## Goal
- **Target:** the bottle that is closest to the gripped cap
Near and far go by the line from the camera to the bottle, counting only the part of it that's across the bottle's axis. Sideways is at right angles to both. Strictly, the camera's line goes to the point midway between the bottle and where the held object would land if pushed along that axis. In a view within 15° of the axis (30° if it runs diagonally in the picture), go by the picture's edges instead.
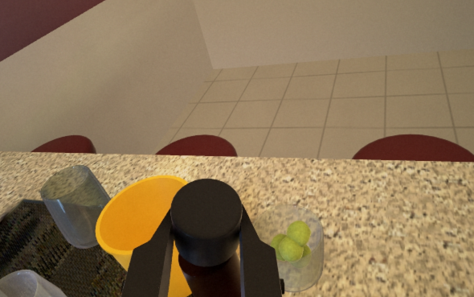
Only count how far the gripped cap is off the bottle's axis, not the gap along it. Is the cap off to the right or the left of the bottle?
It's off to the right.

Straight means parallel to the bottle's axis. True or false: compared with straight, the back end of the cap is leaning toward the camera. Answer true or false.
true

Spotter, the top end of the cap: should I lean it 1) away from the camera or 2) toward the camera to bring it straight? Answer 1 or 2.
1

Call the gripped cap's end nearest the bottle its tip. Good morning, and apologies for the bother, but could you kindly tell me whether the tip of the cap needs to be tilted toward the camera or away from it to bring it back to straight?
Toward

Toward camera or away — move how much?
1.5 mm away from the camera.

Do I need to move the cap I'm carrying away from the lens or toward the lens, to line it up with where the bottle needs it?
I need to move it away from the lens.

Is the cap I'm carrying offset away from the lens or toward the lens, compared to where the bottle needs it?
It's offset toward the lens.

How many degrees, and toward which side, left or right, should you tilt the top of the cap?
10.2 degrees, left

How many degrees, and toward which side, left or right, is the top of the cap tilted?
10.2 degrees, right
